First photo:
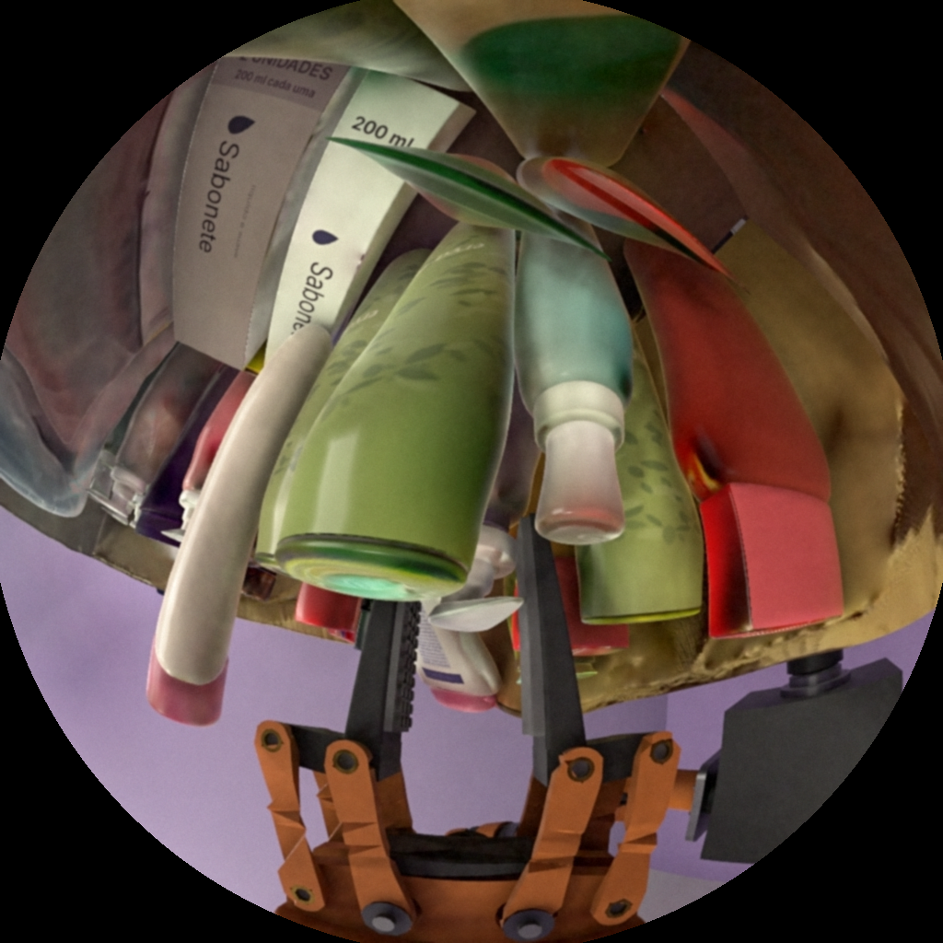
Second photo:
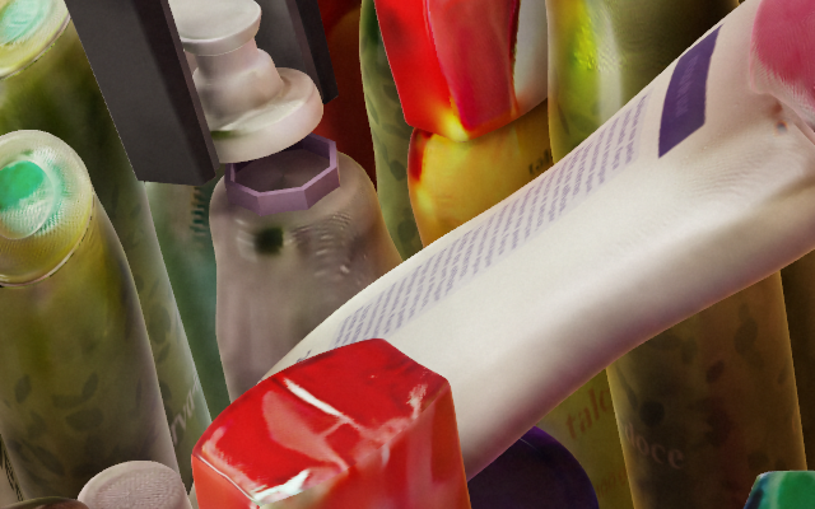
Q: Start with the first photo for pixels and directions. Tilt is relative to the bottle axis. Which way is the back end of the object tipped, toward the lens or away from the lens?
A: Toward the lens

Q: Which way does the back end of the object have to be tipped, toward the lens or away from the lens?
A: Away from the lens

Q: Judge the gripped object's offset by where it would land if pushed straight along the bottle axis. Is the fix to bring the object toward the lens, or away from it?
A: Away from the lens, 6.0 mm.

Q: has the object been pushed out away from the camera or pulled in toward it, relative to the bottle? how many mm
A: pulled in toward the camera, 6.0 mm
